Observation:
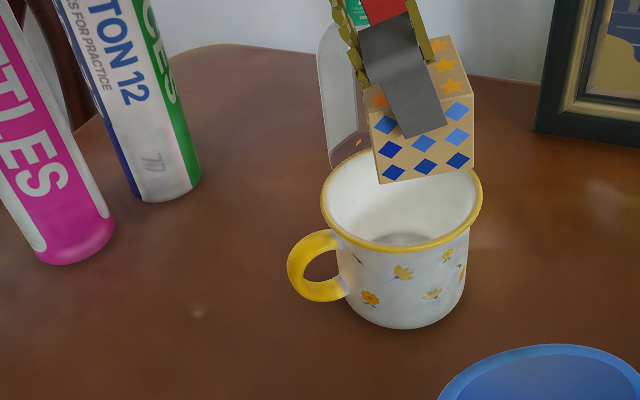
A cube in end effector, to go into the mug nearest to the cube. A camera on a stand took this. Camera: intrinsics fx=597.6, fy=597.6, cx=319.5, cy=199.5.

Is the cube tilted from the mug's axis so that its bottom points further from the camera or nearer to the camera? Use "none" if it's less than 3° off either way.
further
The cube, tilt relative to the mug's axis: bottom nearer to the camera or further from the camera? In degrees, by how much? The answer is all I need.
further, 7°
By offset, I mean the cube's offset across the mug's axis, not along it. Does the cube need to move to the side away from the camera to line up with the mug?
No
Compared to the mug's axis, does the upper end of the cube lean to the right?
no
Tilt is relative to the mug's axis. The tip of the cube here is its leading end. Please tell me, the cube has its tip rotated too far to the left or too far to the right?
Too far to the right.
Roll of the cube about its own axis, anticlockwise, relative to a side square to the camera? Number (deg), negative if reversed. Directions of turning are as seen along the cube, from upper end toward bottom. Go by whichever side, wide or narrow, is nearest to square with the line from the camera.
6
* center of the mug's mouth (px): (399, 190)
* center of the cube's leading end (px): (417, 145)
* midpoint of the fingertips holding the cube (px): (415, 91)
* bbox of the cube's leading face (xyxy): [367, 107, 474, 186]
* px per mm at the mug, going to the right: 1.6
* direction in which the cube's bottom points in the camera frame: [0.19, 0.65, 0.74]
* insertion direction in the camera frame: [0.11, 0.74, 0.67]
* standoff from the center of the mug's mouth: 30.4 mm
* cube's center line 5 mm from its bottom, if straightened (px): (417, 138)
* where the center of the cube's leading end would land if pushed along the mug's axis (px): (418, 182)
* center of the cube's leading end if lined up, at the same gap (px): (398, 153)
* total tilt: 8°
